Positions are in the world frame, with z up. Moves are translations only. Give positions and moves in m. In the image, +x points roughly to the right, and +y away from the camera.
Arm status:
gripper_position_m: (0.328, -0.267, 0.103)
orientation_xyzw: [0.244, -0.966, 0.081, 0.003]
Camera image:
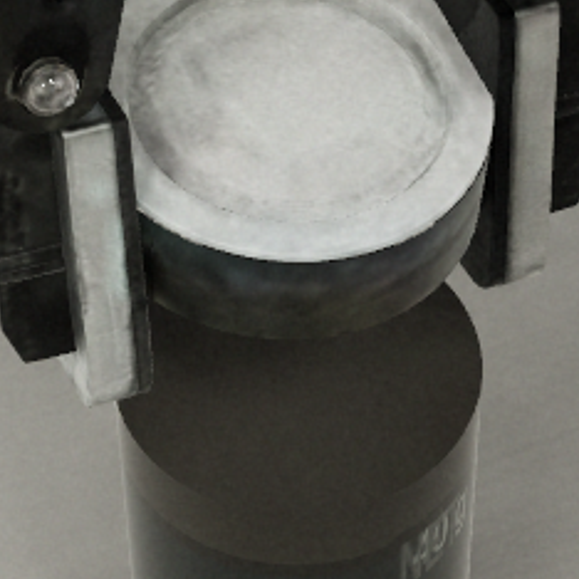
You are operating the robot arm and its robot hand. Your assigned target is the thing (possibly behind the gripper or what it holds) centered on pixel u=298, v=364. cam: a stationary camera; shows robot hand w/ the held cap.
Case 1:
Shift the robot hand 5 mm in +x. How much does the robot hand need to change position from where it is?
(0.005, 0.000, 0.000)
